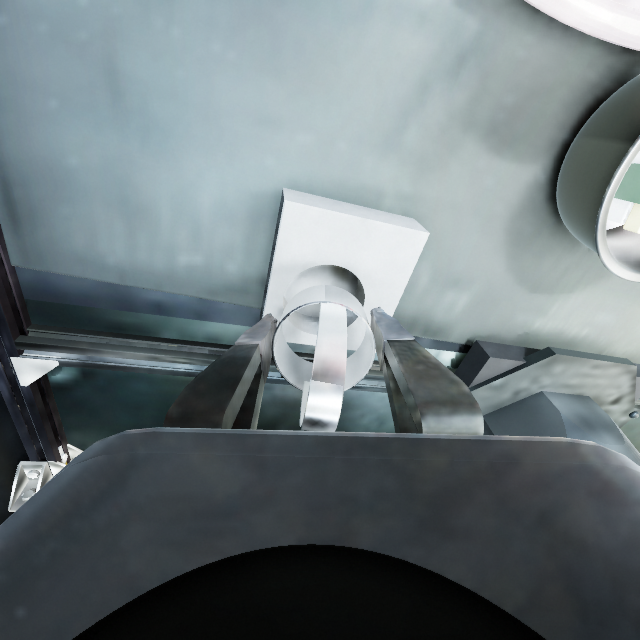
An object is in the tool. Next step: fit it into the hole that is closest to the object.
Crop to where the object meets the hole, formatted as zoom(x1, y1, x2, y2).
zoom(130, 180, 460, 510)
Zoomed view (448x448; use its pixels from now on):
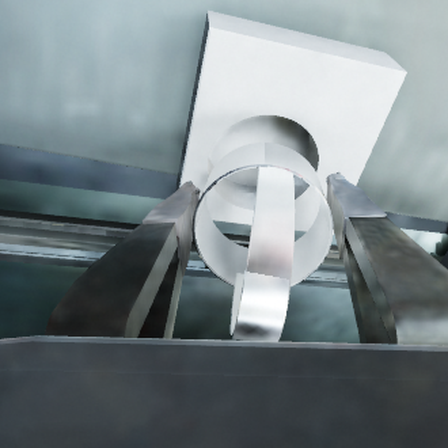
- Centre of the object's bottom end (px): [263, 199]
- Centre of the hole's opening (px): [263, 166]
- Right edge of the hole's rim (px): [318, 153]
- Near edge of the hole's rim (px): [252, 116]
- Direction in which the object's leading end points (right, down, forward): [0.02, -0.35, 0.94]
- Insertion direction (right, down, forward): [-0.12, -0.58, 0.81]
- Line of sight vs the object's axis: 22°
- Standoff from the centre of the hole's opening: 27 mm
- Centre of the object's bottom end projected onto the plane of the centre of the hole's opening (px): [256, 165]
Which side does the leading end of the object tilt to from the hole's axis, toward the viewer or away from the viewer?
Away
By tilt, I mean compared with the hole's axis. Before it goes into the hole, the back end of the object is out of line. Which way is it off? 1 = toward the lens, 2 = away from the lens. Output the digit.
1
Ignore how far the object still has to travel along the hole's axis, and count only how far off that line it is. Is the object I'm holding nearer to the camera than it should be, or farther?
It's nearer than it should be.
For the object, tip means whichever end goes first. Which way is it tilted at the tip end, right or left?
right
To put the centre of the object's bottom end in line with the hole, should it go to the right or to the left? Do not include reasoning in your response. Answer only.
Right
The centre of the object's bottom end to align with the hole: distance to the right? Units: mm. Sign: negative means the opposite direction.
+4
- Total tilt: 17°
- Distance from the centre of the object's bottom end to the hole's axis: 4 mm
